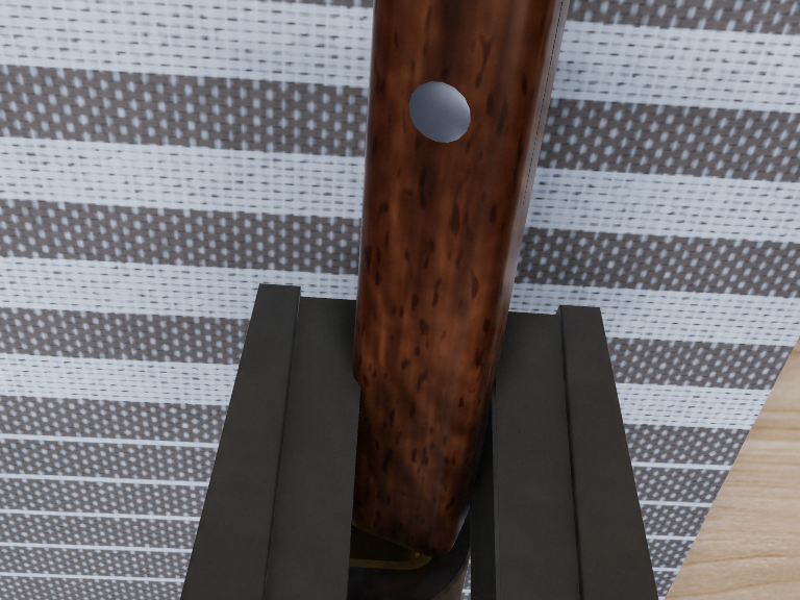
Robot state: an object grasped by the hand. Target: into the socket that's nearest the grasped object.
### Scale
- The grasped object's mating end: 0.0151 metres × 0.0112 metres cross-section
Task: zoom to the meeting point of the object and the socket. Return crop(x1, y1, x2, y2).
crop(60, 110, 550, 600)
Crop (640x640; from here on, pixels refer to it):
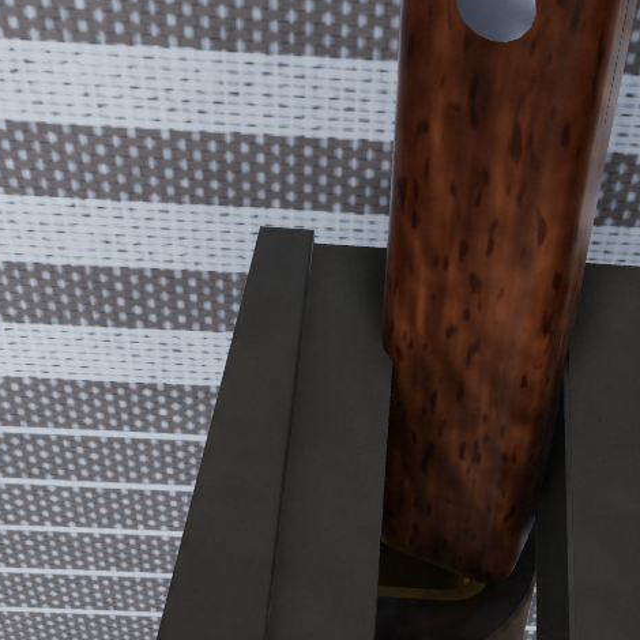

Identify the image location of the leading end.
(451, 538)

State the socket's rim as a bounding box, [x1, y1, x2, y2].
[309, 477, 478, 592]

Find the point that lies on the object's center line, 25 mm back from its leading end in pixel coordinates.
(473, 368)

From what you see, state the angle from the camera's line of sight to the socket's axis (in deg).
34.9°

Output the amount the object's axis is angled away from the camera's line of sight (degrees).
34.6°

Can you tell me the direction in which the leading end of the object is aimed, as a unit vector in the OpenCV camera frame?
[-0.07, 0.75, 0.65]

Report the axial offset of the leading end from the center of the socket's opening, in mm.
0.0 mm

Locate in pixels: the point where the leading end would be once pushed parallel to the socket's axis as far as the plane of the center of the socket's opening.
(451, 538)

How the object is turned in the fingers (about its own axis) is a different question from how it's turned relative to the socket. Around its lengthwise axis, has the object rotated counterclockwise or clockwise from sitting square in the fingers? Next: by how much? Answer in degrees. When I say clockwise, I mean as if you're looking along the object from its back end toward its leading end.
Clockwise, 21.6°

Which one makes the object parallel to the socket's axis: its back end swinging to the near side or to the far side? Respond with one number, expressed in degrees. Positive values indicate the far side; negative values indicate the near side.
+0.2

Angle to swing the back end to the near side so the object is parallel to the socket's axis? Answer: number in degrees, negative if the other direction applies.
-0.2

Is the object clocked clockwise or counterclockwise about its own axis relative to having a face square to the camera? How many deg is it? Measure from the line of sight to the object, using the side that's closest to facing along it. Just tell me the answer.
Clockwise, 16.0°

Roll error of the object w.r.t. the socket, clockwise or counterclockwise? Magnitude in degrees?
Clockwise, 20.8°
